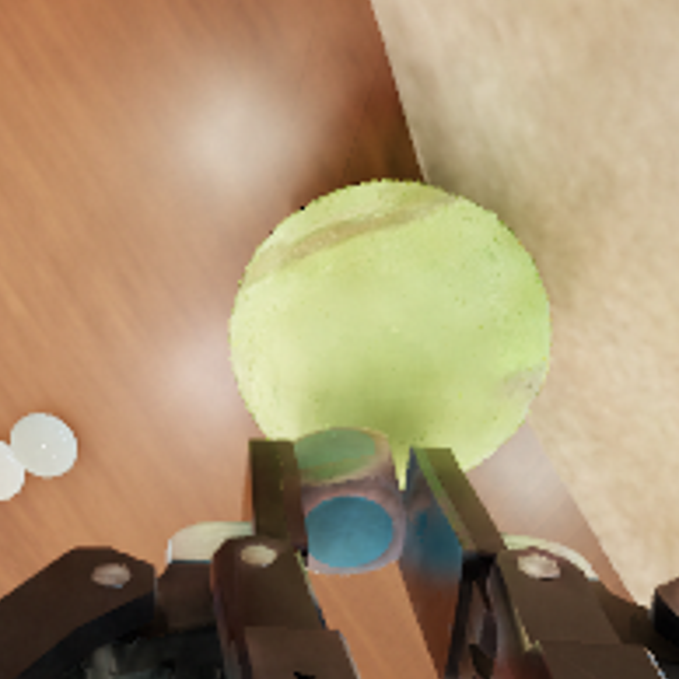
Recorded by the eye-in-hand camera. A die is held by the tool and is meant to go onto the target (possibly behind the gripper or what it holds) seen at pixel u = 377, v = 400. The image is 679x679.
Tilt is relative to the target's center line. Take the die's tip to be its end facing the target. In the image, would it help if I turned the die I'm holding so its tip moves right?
Yes
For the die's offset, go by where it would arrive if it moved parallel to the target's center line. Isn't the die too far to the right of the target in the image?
No
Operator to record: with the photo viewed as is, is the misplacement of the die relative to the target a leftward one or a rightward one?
Leftward
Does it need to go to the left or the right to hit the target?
right
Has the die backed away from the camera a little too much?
Yes
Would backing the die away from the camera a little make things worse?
Yes
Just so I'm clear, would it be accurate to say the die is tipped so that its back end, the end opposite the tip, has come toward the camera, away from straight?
Yes
